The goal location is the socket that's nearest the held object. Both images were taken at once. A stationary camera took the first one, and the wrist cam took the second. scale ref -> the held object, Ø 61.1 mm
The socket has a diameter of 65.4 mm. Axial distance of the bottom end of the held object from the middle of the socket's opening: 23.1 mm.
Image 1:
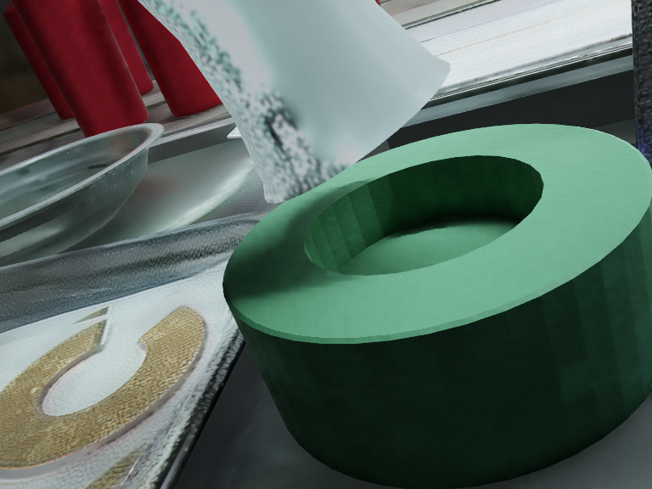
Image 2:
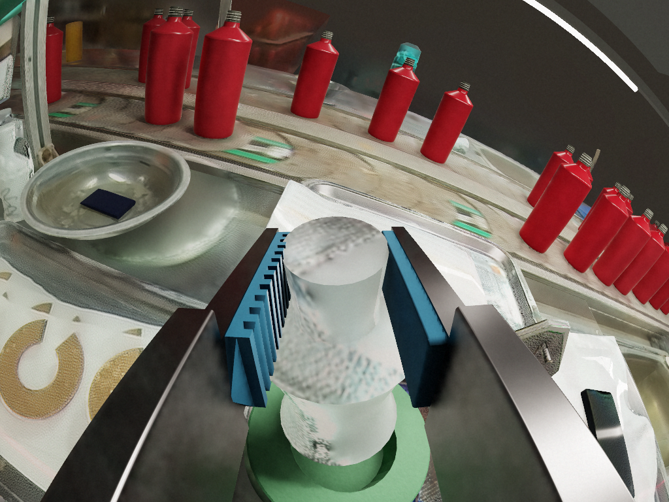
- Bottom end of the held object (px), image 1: (353, 130)
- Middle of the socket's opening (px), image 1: (417, 208)
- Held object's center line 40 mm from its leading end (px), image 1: (261, 4)
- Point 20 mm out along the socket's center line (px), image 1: (397, 140)
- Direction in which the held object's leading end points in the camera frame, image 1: [0.59, 0.74, 0.32]
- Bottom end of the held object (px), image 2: (338, 410)
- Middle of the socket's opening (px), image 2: (346, 439)
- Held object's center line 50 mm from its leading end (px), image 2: (337, 366)
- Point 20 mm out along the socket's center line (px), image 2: (358, 430)
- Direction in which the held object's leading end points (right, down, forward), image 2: [0.02, 0.77, 0.64]
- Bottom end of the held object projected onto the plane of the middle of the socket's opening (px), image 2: (326, 422)
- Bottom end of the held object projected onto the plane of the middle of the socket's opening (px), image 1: (377, 204)
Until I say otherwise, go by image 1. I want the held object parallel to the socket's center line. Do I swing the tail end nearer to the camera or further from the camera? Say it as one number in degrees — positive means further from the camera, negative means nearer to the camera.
-3
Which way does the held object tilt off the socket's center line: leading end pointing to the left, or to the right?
Right
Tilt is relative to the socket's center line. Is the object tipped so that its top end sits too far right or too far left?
left
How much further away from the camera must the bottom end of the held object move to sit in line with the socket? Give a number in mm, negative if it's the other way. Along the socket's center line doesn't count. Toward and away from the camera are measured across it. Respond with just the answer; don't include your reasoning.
-10.9
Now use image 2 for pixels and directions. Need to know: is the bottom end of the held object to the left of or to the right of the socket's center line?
Left
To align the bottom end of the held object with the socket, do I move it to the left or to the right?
Right
